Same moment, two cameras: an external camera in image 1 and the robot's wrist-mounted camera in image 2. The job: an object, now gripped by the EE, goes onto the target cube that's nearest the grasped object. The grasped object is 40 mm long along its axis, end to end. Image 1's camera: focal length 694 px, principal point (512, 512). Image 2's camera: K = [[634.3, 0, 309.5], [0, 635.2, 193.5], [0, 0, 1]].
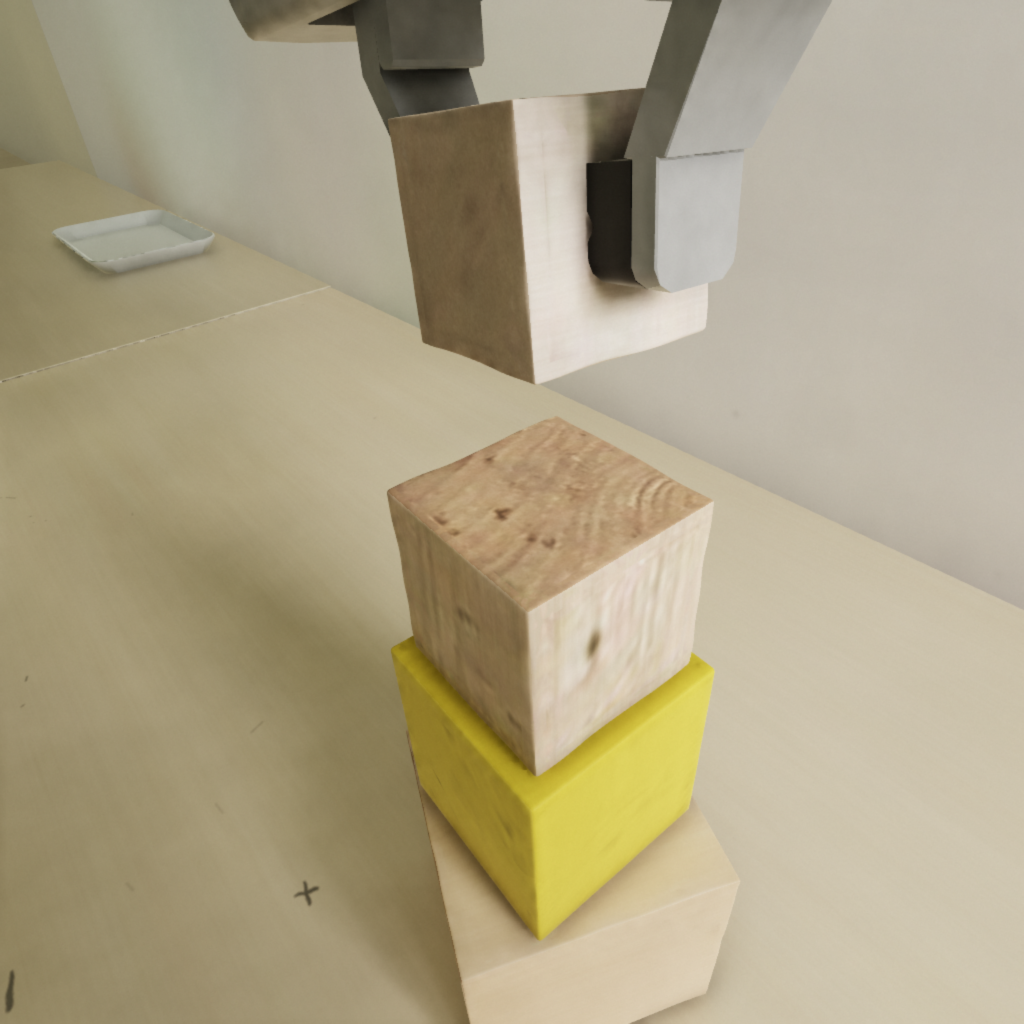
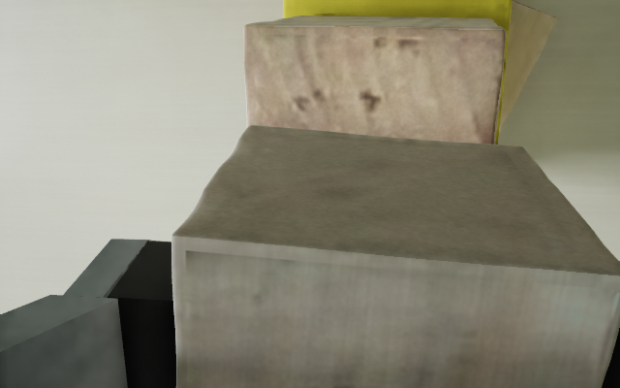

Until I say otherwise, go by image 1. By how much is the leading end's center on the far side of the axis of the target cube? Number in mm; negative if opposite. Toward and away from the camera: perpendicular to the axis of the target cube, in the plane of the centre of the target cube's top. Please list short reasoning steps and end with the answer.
Image 1: leading end at (559, 337), target cube at (545, 494)
Image 2: leading end at (371, 258), target cube at (365, 155)
Let g be the gap along the axis, d the offset away from image 1's camera, and s the offset to the right in image 1
s ≈ 3.2 mm
In image 1 it looks 30.5 mm out along the axis: 0.82 g + 0.58 d - 0.01 s = 30.5
In image 2 it looks 8.4 mm across the axis (right is positive): 0.97 d - 0.25 s = 8.4
Solving: g = 30.5 mm, d = 9.5 mm
Final answer: 9.5
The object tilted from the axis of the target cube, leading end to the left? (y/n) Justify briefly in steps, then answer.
Leading end at (559, 337)
30 mm back along its center line: (548, 167)
If it were straight, that would be at (557, 169)
The difference has a component of 8.7 px to the left
At about 5.82 px/mm, that's 8.7 / 5.82 = 1.5 mm
Its back end leans asin(1.5 / 30) = 3° that way, so its leading end points to the right
Final answer: no
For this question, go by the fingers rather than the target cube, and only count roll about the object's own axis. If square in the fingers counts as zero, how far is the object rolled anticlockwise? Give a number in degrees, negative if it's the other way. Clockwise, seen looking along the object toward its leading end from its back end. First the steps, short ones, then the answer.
Across its leading end, its midline runs from (471, 362) to (635, 316)
Square in the fingers, that would run from (474, 363) to (632, 315)
So it's rolled about 3° clockwise
Final answer: -3
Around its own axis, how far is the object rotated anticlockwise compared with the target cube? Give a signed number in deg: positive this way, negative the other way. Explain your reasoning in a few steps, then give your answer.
Across its leading end, its midline runs from (471, 362) to (635, 316)
Matched to the target cube, that would run from (475, 363) to (630, 315)
So it's rolled about 4° clockwise
Final answer: -4
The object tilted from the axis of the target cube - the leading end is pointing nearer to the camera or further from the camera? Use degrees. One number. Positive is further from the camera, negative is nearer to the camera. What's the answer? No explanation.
-7
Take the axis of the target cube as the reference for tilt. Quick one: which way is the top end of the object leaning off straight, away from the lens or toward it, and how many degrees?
Away from the lens, 7°
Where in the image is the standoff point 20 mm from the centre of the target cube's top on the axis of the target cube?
(543, 410)
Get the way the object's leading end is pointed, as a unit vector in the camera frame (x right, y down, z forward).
[0.09, 0.87, 0.48]
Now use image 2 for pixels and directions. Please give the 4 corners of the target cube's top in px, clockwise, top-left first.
(241, 23), (508, 27), (483, 283), (247, 261)
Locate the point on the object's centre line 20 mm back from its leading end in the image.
(372, 328)
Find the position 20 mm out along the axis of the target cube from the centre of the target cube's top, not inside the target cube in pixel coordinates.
(349, 184)
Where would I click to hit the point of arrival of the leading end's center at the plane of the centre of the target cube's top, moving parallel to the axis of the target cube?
(389, 199)
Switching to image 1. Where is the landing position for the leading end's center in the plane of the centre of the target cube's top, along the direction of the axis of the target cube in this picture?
(560, 469)
